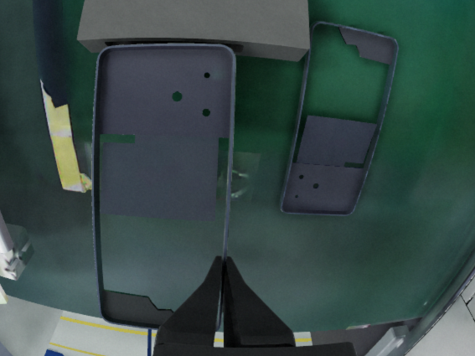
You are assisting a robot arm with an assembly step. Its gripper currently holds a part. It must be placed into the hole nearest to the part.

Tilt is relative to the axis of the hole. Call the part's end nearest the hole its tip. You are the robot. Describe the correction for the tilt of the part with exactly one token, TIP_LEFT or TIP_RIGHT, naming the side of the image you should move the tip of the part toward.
TIP_RIGHT
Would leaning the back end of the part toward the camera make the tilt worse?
No
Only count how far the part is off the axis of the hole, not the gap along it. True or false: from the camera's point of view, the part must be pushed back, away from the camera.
True
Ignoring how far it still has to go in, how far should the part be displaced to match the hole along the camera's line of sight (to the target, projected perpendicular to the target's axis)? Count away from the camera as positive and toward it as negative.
+10.1 mm
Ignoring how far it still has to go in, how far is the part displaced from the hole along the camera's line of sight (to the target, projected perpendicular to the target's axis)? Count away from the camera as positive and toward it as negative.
-10.1 mm
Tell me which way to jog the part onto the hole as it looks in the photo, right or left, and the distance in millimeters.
Right, 4.1 millimeters
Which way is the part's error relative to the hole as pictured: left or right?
Left
